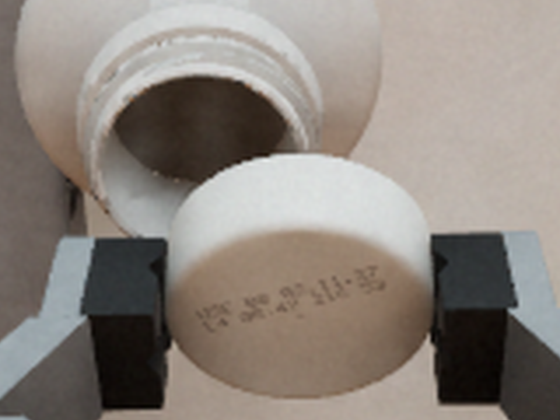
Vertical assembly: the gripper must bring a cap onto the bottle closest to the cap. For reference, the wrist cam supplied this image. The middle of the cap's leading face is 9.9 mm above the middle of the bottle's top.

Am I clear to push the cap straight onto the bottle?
No. Tilt the cap's back end 5° right and 15° toward the camera, pivoting on its leading end. Move the cap 14.0 mm left and 9.5 mm toward the camera. Then push it straight on.

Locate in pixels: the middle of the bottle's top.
(200, 168)

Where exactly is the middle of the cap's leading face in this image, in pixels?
(299, 250)

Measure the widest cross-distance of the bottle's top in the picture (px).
221 px

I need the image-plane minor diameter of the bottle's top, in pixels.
195 px

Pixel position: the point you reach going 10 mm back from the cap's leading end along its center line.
(299, 302)

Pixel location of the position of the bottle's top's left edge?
(89, 176)

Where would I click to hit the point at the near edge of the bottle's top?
(192, 66)

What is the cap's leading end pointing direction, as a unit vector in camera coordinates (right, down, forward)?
[-0.01, -0.59, 0.81]

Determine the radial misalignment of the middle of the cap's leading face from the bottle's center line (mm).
16.9 mm
